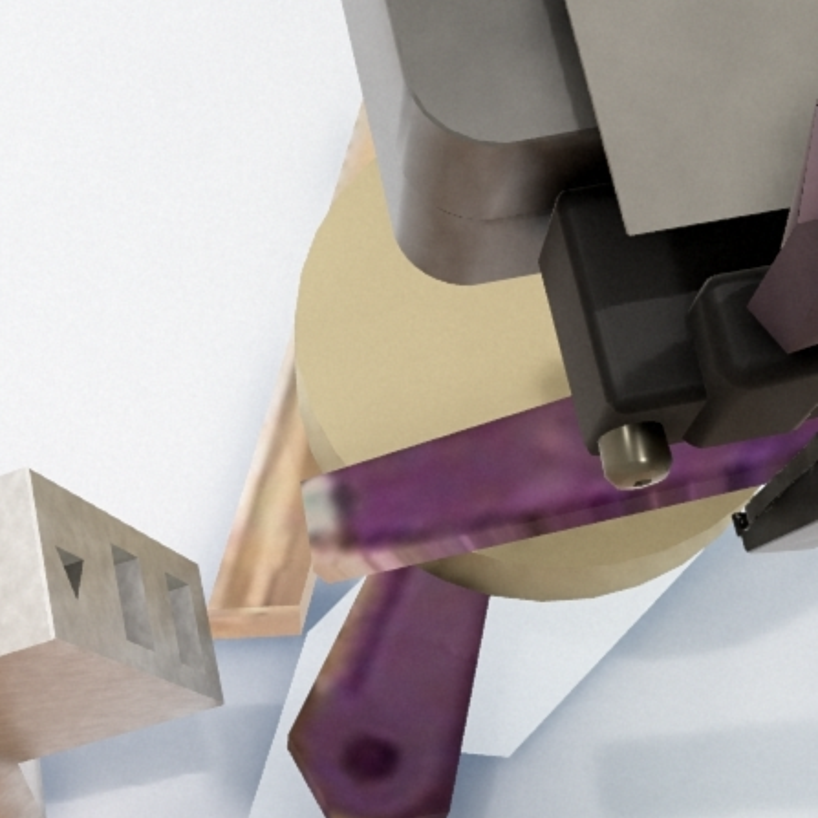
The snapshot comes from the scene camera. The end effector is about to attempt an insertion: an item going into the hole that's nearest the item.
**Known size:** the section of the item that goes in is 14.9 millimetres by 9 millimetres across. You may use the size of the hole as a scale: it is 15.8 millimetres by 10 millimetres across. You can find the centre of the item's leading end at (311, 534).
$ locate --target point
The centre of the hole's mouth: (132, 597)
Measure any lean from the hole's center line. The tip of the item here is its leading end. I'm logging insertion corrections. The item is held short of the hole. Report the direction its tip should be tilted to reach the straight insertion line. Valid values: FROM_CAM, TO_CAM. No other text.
FROM_CAM
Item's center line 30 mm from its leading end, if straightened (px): (507, 472)
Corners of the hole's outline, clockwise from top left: (110, 542), (138, 557), (155, 652), (126, 640)

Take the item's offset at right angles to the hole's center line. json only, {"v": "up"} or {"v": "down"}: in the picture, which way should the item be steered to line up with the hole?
{"v": "down"}

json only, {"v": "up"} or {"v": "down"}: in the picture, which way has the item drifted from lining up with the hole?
{"v": "up"}
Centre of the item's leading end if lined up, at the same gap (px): (317, 539)

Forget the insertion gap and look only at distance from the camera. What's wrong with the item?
Too close to the camera.

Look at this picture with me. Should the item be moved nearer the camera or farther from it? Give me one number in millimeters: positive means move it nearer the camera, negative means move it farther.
-1.9 mm

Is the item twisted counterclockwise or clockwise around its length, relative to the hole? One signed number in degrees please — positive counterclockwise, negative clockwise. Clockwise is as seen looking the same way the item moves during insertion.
3
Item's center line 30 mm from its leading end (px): (511, 480)
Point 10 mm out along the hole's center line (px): (190, 579)
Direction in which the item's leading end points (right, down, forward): [-0.94, 0.25, 0.24]

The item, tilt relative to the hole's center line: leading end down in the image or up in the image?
Up

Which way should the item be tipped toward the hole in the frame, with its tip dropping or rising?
dropping
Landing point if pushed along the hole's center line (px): (126, 592)
